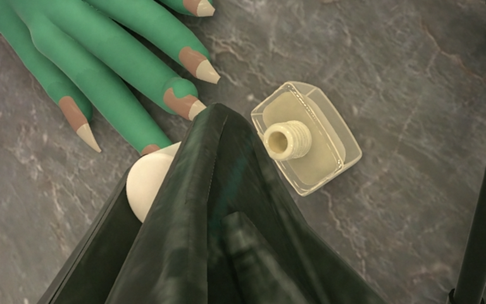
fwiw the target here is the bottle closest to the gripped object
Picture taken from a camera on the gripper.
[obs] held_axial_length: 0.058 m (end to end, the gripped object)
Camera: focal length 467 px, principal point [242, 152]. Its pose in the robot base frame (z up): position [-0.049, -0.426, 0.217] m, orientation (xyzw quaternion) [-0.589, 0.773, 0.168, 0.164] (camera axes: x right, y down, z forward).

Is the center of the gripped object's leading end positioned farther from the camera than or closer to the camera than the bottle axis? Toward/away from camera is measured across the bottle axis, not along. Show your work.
Leading end at [261, 138], bottle at [277, 142]
Gap along the axis ≈ 7.6 mm
Pushed straight in, it lands at [271, 137]
Its miss has a component of 5.4 px farther from the camera
Scale that way ≈ 2.97 px/mm
Offset = 5.4 / 2.97 = 1.8 mm
So: farther
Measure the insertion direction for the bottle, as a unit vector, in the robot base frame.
[0.00, 0.00, -1.00]
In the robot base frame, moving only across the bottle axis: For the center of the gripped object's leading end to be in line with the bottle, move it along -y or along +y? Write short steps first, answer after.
Move down in the image ≈ 1.8 mm, along [-0.99, 0.16, 0.00]
Move farther from the camera ≈ -1.8 mm, along [0.16, 0.99, 0.00]
y: 1.8 × 0.16 + -1.8 × 0.99 = -1.5 mm
So: -y
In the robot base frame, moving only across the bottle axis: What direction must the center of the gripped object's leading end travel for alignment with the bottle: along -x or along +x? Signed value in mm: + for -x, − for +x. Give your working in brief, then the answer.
Move down in the image ≈ 1.8 mm, along [-0.99, 0.16, 0.00]
Move farther from the camera ≈ -1.8 mm, along [0.16, 0.99, 0.00]
x: 1.8 × -0.99 + -1.8 × 0.16 = -2.1 mm
So: 2.1
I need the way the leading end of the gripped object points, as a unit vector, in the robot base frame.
[0.16, 0.06, -0.99]
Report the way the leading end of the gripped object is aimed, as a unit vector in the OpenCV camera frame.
[0.36, -0.21, 0.91]
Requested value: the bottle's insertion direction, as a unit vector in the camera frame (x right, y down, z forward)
[0.45, -0.07, 0.89]
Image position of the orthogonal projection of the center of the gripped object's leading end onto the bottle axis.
[267, 143]
